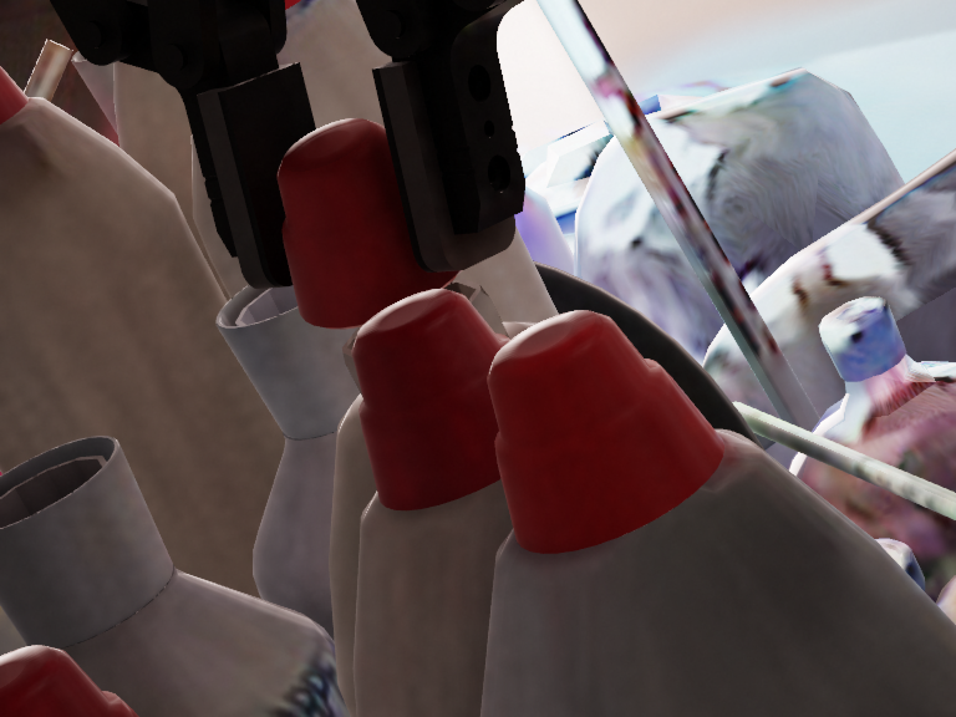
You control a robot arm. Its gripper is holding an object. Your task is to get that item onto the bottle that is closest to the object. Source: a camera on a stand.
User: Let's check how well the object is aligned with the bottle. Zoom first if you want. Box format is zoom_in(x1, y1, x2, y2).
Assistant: zoom_in(200, 80, 520, 400)
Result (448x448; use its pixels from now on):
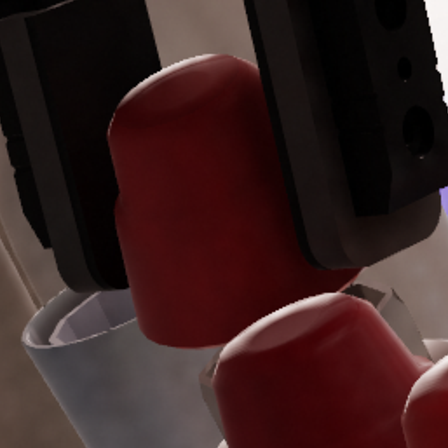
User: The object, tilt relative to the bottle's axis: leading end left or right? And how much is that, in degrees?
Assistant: left, 1 deg
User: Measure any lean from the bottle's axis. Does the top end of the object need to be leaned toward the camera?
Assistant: No
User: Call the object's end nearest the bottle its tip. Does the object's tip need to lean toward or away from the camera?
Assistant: It needs to lean toward the camera.
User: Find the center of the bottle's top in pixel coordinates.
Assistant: [296, 334]
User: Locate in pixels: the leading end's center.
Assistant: [265, 274]
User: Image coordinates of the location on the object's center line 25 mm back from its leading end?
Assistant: [186, 111]
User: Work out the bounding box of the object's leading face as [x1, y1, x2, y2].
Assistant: [140, 197, 391, 354]
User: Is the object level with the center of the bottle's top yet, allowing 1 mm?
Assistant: no
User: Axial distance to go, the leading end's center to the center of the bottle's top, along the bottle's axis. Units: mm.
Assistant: 9.1 mm
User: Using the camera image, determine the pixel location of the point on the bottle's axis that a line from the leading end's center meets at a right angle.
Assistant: [265, 273]
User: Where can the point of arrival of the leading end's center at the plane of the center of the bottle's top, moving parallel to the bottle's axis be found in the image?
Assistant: [295, 335]
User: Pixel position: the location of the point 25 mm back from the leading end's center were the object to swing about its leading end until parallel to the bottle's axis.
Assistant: [179, 104]
